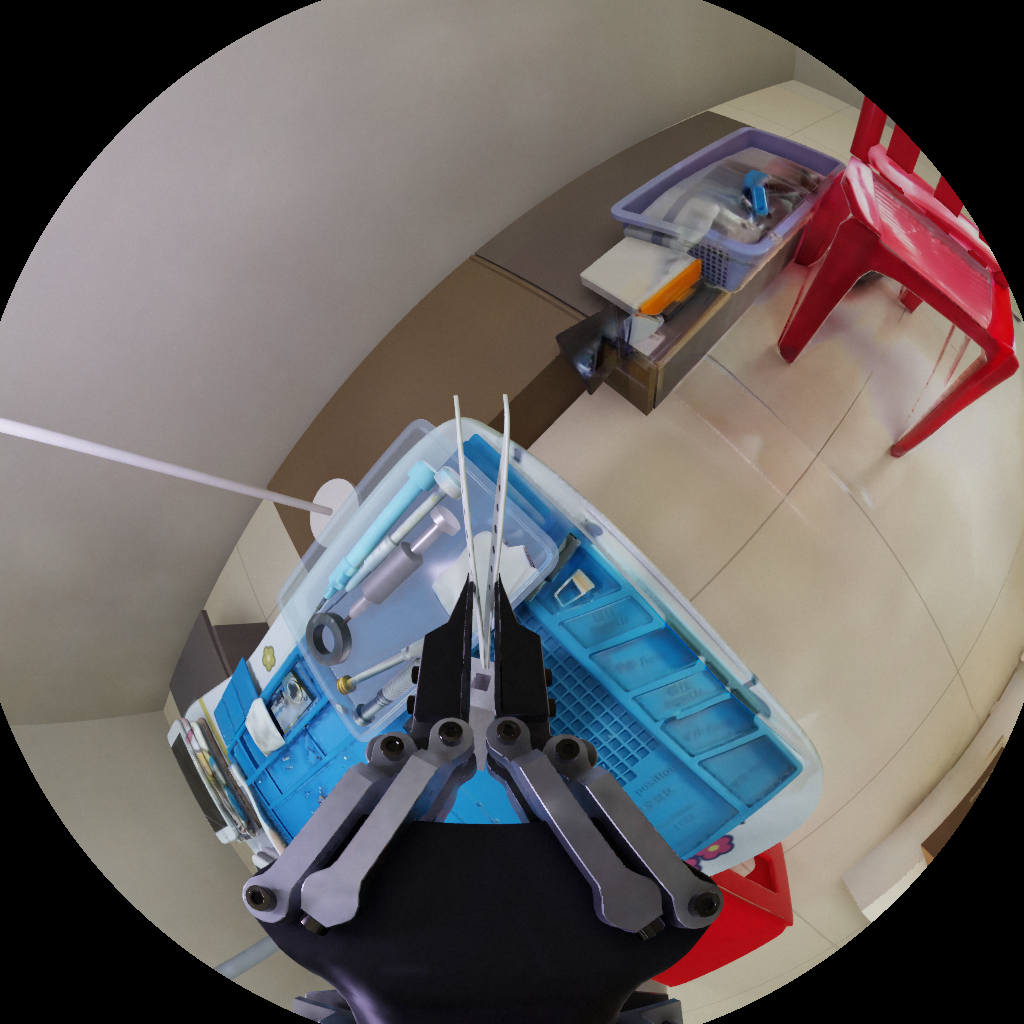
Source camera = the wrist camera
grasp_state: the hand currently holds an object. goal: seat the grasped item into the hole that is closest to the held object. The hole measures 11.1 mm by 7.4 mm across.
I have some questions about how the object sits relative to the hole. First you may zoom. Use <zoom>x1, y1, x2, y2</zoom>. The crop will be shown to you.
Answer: <zoom>420, 590, 530, 700</zoom>
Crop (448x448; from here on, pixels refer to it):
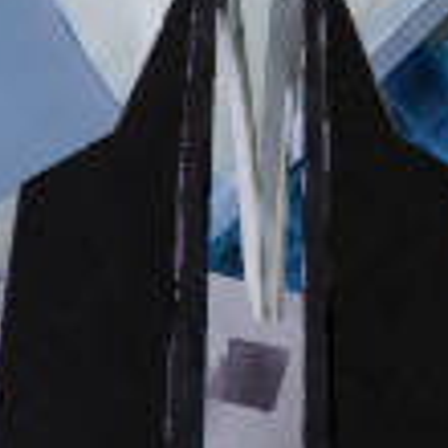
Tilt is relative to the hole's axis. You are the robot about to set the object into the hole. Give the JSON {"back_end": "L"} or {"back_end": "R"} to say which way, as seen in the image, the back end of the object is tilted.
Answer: {"back_end": "L"}
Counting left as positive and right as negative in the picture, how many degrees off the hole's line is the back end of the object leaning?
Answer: 6°
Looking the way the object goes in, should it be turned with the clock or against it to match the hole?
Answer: With it
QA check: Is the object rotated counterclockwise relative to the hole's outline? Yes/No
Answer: Yes
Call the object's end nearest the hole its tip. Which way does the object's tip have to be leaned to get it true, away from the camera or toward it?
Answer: Toward
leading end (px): (263, 296)
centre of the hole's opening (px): (250, 373)
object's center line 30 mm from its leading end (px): (261, 90)
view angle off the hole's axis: 48°
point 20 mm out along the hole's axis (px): (270, 235)
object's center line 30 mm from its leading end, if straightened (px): (298, 62)
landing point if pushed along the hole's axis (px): (252, 373)
